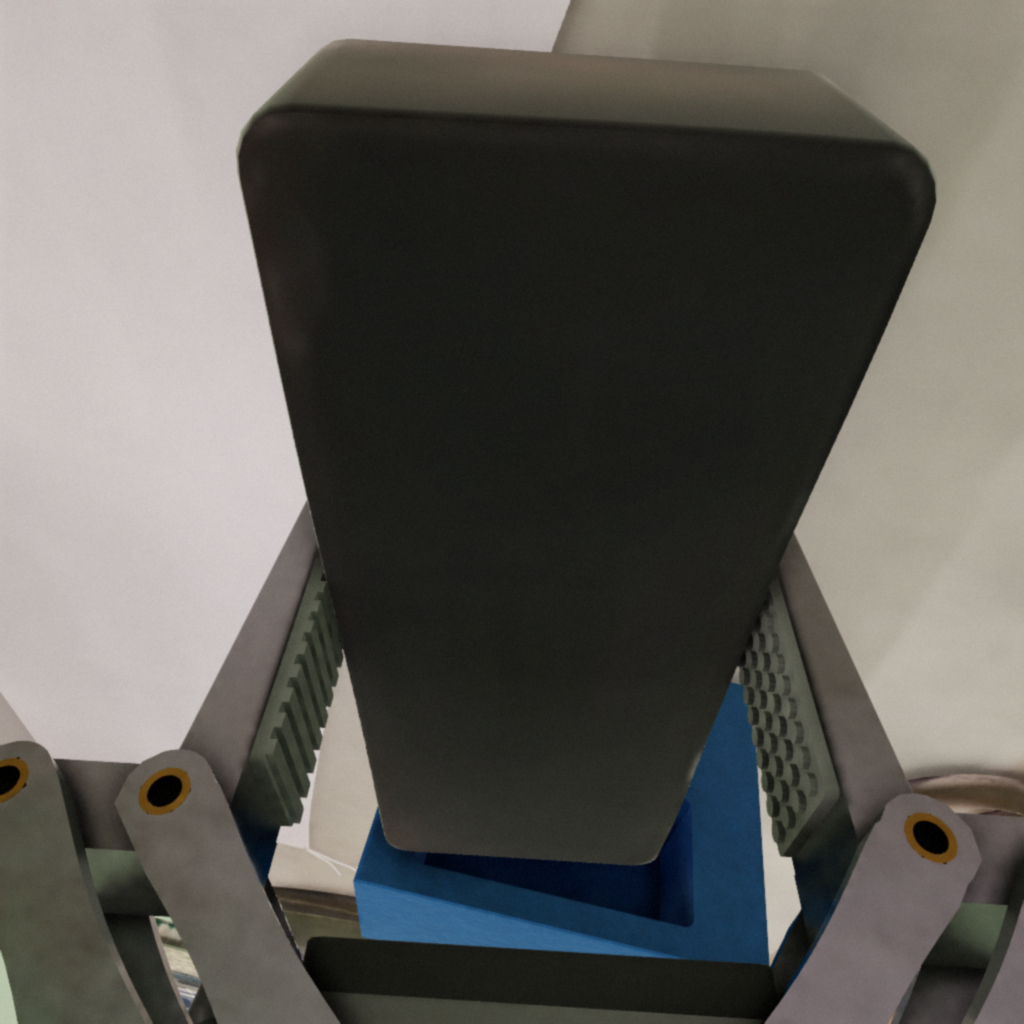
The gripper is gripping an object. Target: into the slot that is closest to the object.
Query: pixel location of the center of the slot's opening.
(560, 829)

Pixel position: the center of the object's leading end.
(522, 803)

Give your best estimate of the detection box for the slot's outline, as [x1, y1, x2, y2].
[412, 743, 694, 929]

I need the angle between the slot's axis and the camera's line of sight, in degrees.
24

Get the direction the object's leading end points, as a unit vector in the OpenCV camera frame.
[-0.03, 0.73, 0.69]

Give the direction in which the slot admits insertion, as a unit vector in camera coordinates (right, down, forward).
[-0.10, 0.71, 0.70]

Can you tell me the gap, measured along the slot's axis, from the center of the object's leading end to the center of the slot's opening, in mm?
4.3

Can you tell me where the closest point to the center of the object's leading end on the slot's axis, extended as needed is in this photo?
(562, 823)

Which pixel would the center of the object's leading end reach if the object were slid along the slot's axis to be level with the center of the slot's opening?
(520, 809)

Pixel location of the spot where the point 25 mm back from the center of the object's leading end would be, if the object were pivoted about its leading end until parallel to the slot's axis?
(533, 763)

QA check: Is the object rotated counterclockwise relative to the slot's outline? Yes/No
Yes

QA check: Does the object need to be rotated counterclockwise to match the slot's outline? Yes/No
No

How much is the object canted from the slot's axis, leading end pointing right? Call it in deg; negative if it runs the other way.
4

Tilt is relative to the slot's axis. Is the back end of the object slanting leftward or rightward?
It slants leftward.

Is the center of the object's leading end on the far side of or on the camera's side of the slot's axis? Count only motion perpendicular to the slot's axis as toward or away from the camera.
far side

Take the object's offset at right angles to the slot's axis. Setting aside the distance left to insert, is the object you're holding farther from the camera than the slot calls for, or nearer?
Farther
